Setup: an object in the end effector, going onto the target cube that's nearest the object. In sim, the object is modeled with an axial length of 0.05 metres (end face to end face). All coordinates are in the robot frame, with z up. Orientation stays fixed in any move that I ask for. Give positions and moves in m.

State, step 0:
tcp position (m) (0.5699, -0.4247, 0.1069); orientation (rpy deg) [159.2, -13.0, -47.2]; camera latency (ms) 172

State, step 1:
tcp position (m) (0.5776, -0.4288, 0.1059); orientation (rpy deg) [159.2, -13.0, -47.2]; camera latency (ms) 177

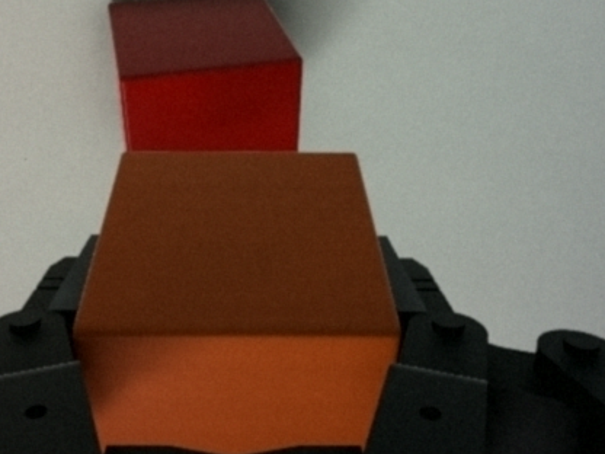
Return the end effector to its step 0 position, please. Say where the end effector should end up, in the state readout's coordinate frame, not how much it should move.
(0.5699, -0.4247, 0.1069)
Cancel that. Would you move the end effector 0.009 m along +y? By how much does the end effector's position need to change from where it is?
(0.0000, 0.0090, 0.0000)
